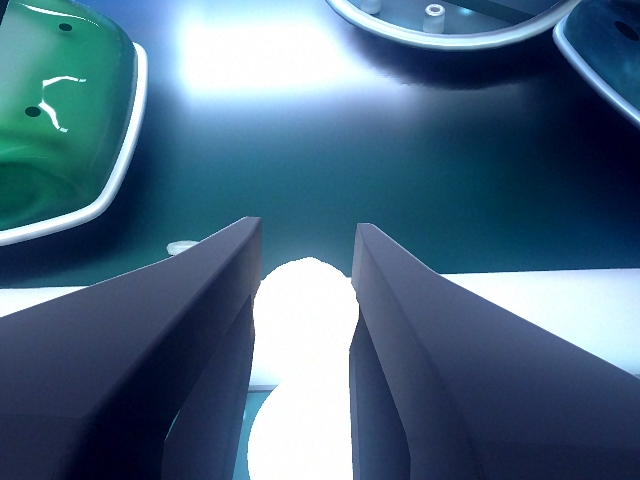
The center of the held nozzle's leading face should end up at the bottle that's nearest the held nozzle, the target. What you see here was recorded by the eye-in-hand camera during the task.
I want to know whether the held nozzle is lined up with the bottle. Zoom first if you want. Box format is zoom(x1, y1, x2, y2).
zoom(160, 100, 540, 480)
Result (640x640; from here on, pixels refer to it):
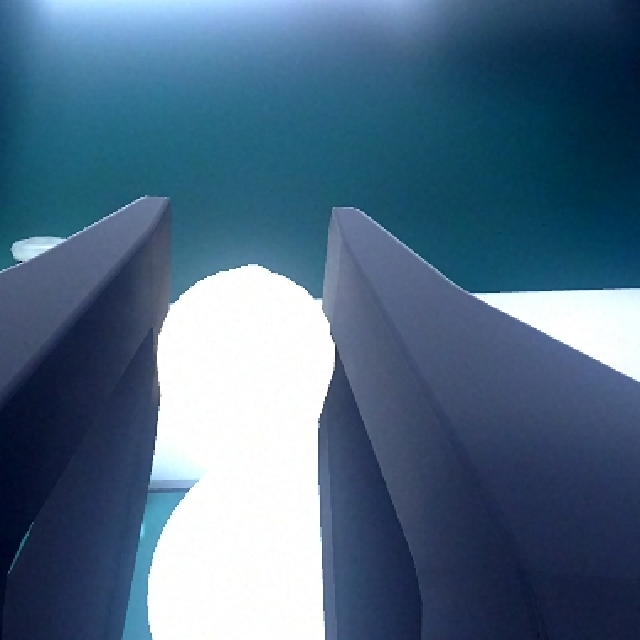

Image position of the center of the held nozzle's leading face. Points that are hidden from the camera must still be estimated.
[242, 396]

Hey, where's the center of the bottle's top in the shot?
[315, 502]

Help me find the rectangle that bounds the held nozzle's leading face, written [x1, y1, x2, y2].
[161, 320, 322, 477]

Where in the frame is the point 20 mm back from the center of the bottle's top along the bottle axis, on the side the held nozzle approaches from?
[314, 418]

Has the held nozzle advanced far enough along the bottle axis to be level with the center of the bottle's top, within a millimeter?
no

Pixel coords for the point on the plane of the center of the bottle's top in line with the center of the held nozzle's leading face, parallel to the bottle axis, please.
[251, 476]

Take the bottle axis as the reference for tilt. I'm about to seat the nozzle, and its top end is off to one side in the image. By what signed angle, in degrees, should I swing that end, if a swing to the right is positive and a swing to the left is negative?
-2°

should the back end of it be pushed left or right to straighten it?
left

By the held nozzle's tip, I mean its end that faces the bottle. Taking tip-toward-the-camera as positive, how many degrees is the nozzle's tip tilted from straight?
-17 degrees

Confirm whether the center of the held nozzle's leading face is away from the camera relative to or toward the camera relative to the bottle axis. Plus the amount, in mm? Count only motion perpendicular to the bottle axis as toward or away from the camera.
4 mm away

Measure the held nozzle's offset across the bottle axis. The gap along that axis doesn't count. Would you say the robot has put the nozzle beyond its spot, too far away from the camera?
Yes
